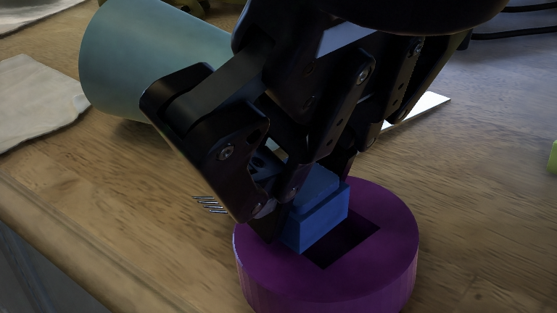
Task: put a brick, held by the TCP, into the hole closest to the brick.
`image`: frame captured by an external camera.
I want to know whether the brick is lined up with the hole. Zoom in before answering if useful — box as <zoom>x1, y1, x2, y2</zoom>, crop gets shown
<zoom>120, 13, 420, 313</zoom>
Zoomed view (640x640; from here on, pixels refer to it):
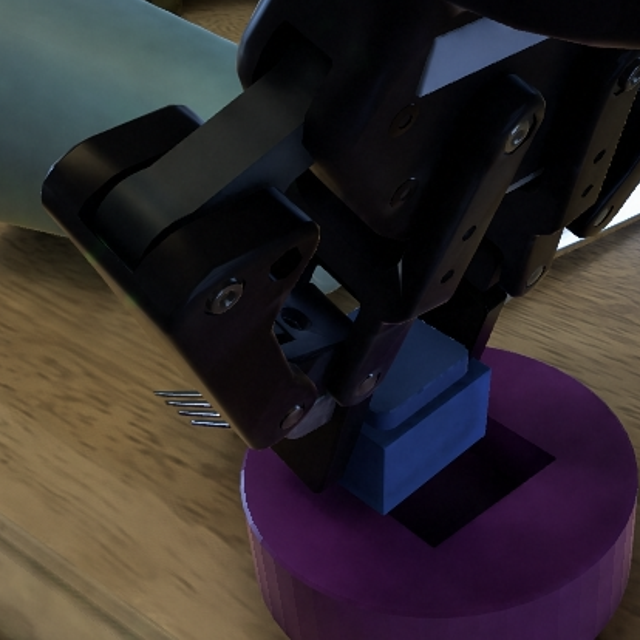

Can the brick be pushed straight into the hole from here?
Not yet. Tilt the brick's rear end 4° left and 4° to the far side, pivoting on its lower end. Turn it 5° clockwise, as seen from its rear end. Move the brick 12 mm right and 4 mm to the near side. Then push it straight in.

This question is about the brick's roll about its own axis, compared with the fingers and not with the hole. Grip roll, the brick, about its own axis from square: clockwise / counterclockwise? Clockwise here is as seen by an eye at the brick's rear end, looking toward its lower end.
Counterclockwise
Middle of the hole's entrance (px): [435, 459]
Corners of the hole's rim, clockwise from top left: [316, 459], [435, 383], [557, 458], [434, 549]
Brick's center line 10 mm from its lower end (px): [380, 401]
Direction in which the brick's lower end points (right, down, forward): [0.02, 0.78, 0.63]
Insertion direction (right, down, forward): [0.09, 0.82, 0.57]
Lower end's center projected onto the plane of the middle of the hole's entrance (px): [381, 450]
